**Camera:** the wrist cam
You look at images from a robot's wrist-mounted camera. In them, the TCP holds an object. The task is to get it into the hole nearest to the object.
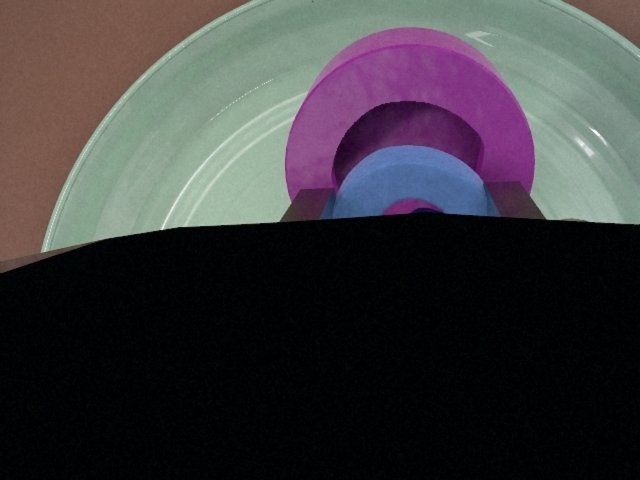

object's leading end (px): (409, 214)
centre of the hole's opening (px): (407, 171)
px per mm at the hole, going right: 4.6
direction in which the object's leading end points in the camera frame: [0.10, -0.39, 0.92]
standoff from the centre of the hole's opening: 10 mm
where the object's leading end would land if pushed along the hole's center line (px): (408, 197)
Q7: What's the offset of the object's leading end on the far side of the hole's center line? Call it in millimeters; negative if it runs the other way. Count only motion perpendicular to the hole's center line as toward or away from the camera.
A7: 6
